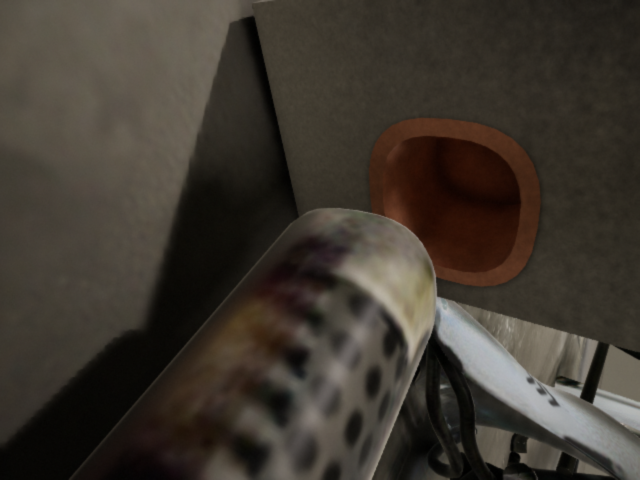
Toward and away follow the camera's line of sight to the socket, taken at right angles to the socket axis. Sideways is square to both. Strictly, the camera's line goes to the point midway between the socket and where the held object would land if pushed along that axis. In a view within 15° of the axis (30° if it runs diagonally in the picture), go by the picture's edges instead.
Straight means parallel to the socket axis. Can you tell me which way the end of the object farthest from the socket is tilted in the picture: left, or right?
Right

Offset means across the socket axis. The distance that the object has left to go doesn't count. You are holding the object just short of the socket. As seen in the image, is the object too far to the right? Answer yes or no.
No

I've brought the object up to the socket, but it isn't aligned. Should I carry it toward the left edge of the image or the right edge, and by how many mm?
The right edge, 5.0 mm

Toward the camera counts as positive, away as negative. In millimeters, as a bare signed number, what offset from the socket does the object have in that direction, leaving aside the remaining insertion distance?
1.9

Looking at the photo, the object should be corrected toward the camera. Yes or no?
No

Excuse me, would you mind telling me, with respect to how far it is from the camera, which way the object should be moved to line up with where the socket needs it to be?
Farther from the camera
